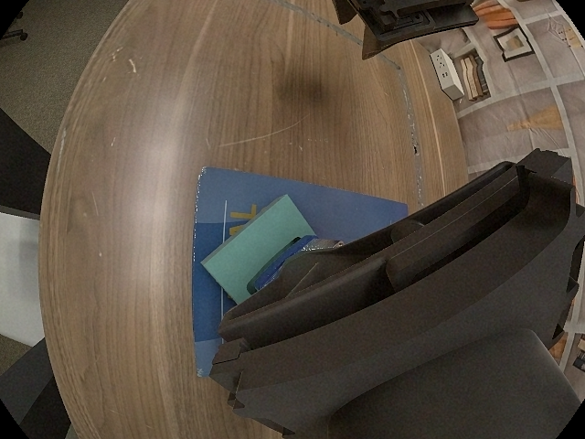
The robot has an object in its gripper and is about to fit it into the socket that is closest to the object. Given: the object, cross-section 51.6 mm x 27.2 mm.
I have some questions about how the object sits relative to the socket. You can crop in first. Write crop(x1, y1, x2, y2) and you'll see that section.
crop(180, 160, 350, 330)
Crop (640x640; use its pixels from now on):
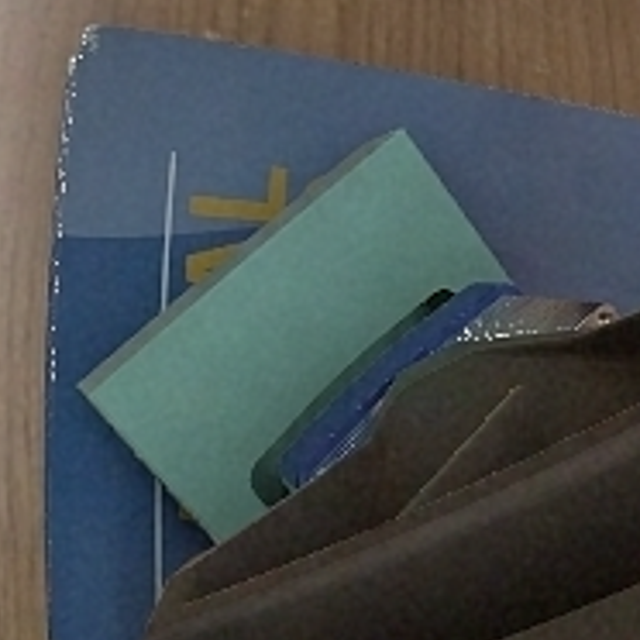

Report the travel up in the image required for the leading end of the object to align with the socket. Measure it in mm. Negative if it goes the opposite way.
-3.5

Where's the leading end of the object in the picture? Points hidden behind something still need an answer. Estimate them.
[414, 415]

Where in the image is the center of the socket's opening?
[393, 429]

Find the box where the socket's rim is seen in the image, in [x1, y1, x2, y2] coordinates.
[235, 274, 528, 586]

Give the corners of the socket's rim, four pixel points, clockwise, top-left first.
[235, 472], [444, 274], [528, 389], [340, 586]

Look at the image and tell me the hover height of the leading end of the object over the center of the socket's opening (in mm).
8.9 mm

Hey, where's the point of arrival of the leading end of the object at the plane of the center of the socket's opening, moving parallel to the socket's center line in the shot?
[392, 410]
